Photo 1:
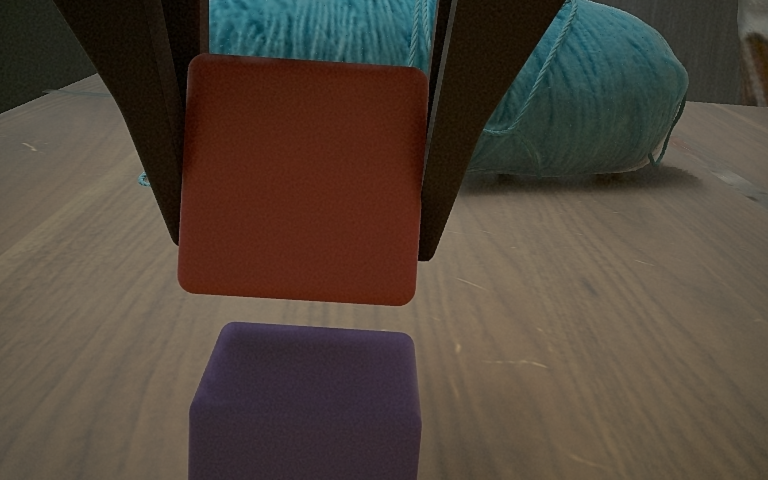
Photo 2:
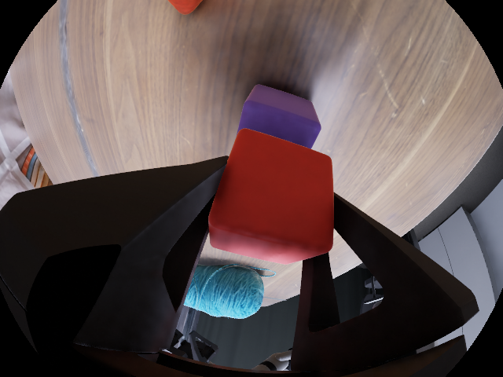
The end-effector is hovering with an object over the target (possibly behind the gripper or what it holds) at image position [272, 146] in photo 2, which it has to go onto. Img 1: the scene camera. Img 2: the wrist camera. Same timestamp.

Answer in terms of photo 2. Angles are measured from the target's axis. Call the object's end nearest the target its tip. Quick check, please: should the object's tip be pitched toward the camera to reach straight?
No
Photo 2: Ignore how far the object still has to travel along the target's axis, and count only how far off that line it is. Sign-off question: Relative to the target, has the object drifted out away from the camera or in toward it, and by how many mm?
Out away from the camera, 2.7 mm
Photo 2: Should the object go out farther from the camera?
No
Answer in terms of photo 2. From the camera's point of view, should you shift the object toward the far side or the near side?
The near side
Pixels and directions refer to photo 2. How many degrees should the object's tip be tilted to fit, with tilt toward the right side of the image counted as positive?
-3°
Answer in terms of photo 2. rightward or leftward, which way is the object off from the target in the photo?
rightward
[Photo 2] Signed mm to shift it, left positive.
2.3 mm
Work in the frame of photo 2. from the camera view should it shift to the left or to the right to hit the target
to the left
